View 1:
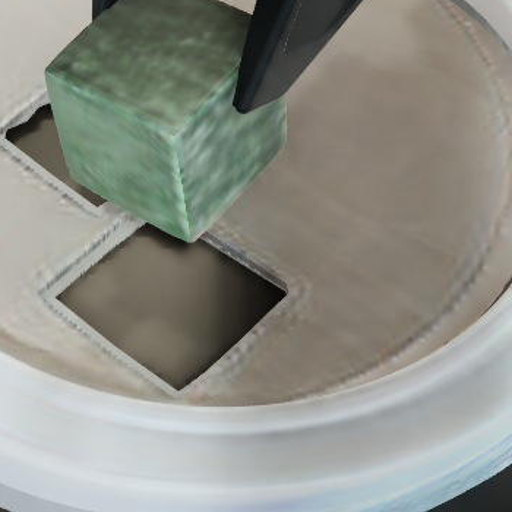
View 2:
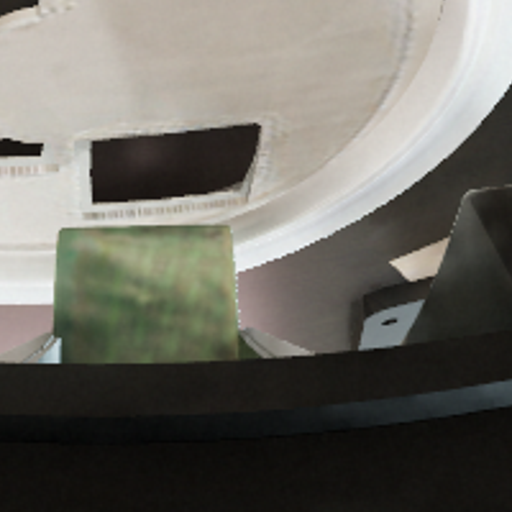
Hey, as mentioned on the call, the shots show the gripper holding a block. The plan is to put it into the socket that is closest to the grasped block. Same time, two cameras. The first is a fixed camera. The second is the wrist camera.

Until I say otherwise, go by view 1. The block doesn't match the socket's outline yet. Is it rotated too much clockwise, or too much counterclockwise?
It's rotated too much counterclockwise.

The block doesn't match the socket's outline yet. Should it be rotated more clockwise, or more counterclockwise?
It should be rotated more clockwise.

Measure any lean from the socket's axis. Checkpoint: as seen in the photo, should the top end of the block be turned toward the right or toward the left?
right

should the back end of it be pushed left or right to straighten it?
right

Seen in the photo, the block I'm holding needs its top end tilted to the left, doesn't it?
No

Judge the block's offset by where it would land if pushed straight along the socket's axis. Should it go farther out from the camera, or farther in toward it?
Farther in toward the camera, 13.7 mm.

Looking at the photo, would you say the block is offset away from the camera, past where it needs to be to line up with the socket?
Yes

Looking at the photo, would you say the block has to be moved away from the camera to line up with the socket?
No

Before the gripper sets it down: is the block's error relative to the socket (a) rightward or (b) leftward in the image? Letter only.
a
